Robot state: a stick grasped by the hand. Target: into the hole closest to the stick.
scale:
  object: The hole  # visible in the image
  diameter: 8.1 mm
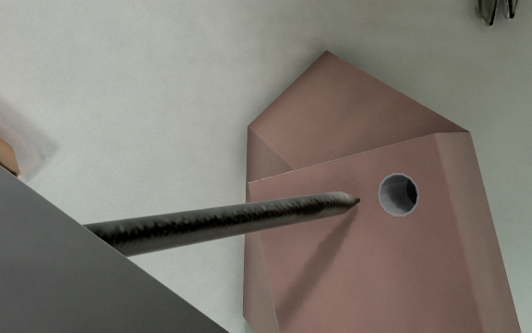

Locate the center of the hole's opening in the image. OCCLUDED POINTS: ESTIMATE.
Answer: (398, 194)
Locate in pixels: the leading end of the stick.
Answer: (358, 200)
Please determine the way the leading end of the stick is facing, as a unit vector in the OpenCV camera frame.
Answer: [0.48, 0.03, 0.88]
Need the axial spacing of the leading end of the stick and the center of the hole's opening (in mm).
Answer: 2.0 mm
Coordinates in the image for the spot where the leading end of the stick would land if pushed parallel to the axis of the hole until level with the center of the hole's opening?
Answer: (362, 199)
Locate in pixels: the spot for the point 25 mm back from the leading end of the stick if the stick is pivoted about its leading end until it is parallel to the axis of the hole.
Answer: (294, 213)
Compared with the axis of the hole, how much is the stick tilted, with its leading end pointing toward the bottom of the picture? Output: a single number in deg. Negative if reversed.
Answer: 1
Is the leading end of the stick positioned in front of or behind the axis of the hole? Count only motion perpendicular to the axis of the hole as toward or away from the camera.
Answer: behind
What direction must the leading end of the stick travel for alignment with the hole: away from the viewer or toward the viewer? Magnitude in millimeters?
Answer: toward, 8.0 mm
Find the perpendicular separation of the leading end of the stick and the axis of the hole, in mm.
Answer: 8.1 mm
